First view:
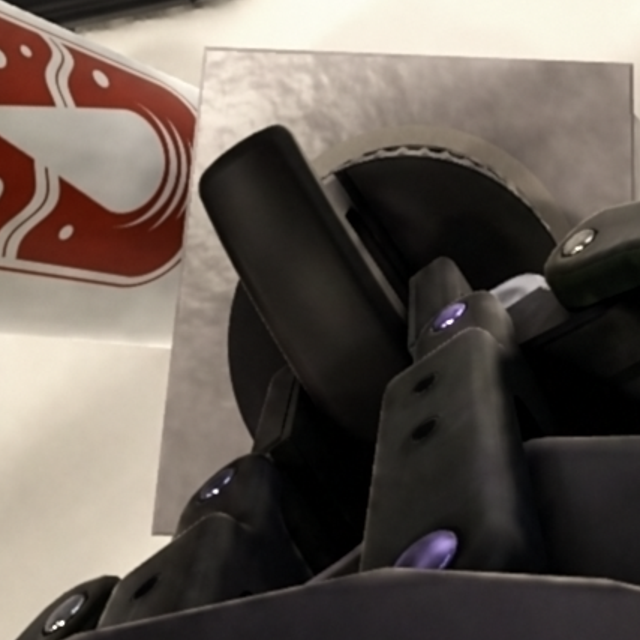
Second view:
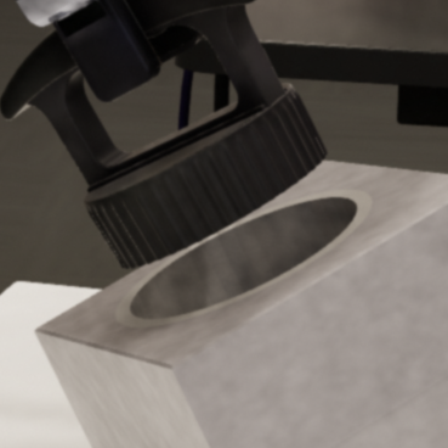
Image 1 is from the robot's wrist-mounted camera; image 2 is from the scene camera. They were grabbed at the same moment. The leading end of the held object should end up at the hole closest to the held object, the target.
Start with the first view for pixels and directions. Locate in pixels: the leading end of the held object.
[407, 307]

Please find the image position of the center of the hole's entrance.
[413, 303]

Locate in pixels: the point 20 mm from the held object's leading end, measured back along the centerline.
[406, 333]

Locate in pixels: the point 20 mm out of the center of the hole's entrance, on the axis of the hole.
[410, 314]

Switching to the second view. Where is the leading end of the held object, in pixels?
[224, 209]

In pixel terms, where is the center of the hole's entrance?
[243, 257]

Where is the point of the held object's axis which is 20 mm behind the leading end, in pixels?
[190, 149]

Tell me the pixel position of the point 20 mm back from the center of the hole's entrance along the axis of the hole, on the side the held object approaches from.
[214, 196]

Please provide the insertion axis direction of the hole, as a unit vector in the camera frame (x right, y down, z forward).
[0.42, 0.87, 0.26]

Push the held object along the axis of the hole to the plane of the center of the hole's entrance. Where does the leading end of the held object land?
[246, 256]

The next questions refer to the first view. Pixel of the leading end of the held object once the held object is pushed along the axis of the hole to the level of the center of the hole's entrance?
[410, 298]

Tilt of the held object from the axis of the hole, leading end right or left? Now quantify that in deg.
2° left

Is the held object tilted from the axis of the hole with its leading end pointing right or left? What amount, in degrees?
2° left

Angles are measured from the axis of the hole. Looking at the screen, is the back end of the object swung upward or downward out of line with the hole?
downward

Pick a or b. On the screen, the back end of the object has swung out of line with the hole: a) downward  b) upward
a

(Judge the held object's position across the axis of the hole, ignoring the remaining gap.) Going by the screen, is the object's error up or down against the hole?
The error is up on the screen.

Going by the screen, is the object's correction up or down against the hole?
The correction is down on the screen.
